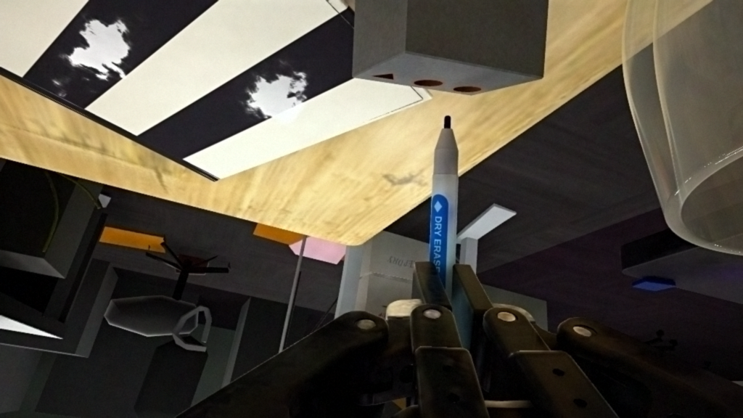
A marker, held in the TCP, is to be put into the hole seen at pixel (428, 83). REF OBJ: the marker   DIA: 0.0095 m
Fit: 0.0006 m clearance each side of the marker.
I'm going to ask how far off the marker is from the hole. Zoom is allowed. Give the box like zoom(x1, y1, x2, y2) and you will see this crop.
zoom(380, 60, 540, 220)
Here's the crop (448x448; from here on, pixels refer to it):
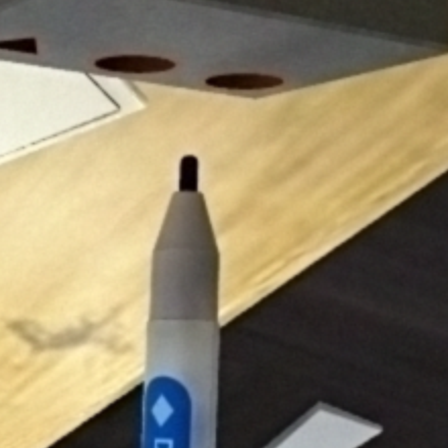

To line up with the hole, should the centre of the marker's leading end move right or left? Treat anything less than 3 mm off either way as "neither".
Left

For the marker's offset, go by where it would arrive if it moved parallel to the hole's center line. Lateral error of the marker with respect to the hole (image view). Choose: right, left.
Right

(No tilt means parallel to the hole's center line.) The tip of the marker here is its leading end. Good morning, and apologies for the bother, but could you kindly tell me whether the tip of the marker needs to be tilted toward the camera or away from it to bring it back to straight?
Toward

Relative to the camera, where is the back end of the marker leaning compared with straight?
Toward the camera
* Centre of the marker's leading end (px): (189, 155)
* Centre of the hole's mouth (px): (134, 64)
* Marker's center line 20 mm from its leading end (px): (184, 307)
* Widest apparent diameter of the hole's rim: 81 px
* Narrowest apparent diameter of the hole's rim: 17 px
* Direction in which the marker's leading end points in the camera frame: [0.04, -1.00, 0.02]
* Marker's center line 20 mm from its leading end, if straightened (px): (181, 307)
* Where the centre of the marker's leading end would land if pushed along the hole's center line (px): (194, 65)
